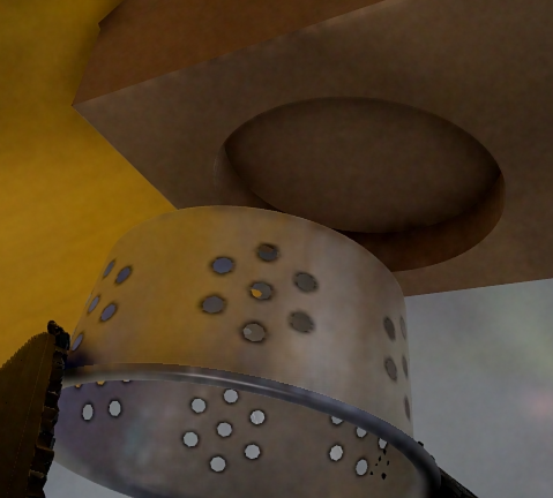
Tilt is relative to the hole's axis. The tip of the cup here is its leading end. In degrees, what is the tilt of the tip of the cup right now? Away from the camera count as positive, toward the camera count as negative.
+1.6°

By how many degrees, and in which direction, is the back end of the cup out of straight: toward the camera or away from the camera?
1.6°, toward the camera

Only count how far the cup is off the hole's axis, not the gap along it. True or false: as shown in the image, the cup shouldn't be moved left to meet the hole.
True

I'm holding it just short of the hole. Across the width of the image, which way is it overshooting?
To the left.

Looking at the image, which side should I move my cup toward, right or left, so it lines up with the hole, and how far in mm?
Right, 18.0 mm

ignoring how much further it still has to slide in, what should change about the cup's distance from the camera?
make it farther
